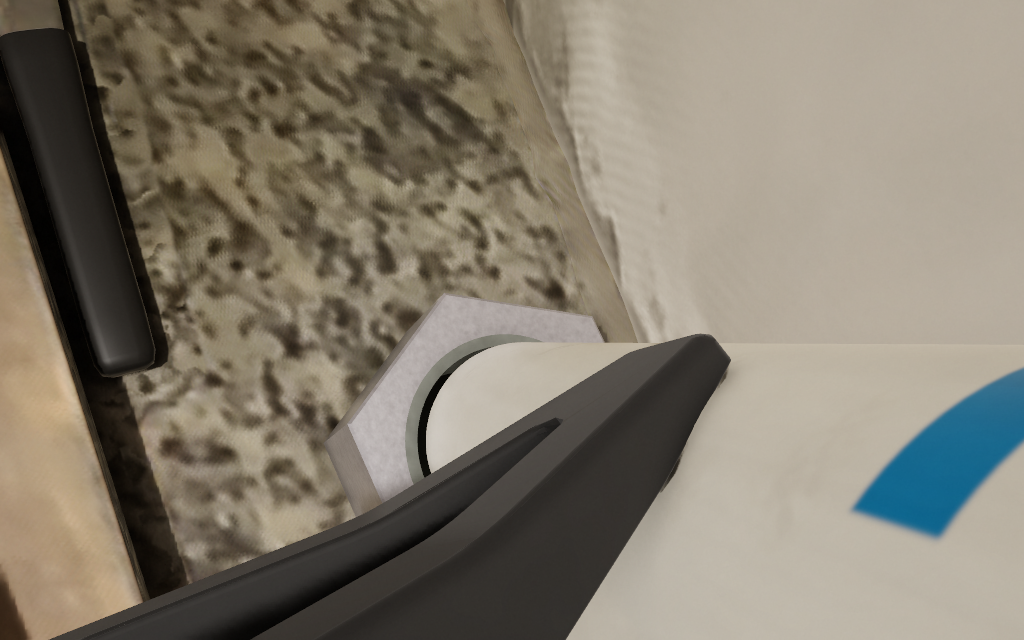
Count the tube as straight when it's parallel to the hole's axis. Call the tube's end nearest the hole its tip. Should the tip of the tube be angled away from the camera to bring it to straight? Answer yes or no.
no

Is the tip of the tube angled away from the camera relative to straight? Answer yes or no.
yes

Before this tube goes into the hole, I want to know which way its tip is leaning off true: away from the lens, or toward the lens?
Away from the lens

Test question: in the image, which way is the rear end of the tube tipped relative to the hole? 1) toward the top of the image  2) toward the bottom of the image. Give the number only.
2

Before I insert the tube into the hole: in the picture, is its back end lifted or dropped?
Dropped
